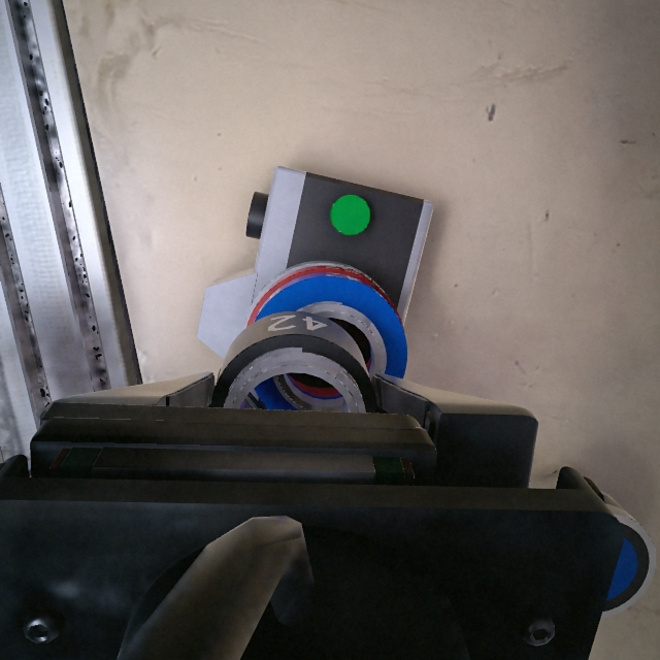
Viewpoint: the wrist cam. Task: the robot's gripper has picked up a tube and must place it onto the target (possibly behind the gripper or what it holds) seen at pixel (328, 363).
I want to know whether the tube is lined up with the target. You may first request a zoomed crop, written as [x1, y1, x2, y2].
[130, 200, 460, 530]
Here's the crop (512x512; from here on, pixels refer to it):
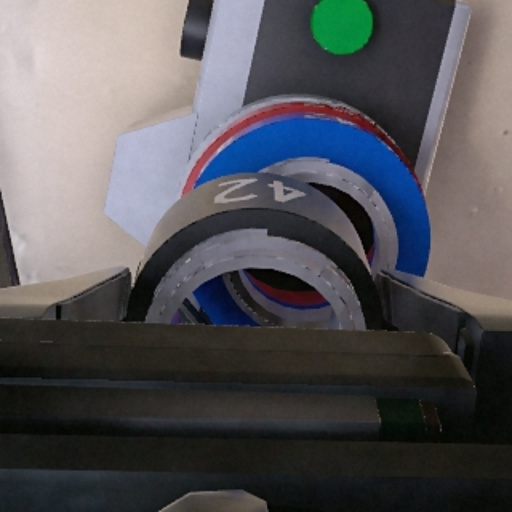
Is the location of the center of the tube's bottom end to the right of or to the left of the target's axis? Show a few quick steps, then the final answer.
Leading end at [255, 280], target at [308, 254]
Gap along the axis ≈ 7.2 mm
Pushed straight on, it lands at [255, 271]
Its miss has a component of 53.6 px left
Scale that way ≈ 4.36 px/mm
Offset = 53.6 / 4.36 = 12.3 mm
=> left
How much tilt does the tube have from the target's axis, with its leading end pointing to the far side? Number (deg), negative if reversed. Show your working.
Leading end at [255, 280]
20 mm back along its center line: [255, 317]
If it were straight, that would be at [254, 309]
The difference has a component of 8.4 px to the far side
At about 4.75 px/mm, that's 8.4 / 4.75 = 1.8 mm
Its back end leans asin(1.8 / 20) = 5° that way, so its leading end points to the near side
=> -5
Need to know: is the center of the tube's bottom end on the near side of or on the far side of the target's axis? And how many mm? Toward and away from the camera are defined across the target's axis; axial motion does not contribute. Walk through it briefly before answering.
Leading end at [255, 280], target at [308, 254]
Gap along the axis ≈ 7.2 mm
Pushed straight on, it lands at [255, 271]
Its miss has a component of 13.5 px to the far side
Scale that way ≈ 4.2 px/mm
Offset = 13.5 / 4.2 = 3.2 mm
=> far side, 3.2 mm
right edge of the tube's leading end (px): [367, 272]
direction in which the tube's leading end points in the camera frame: [-0.06, -0.29, 0.95]
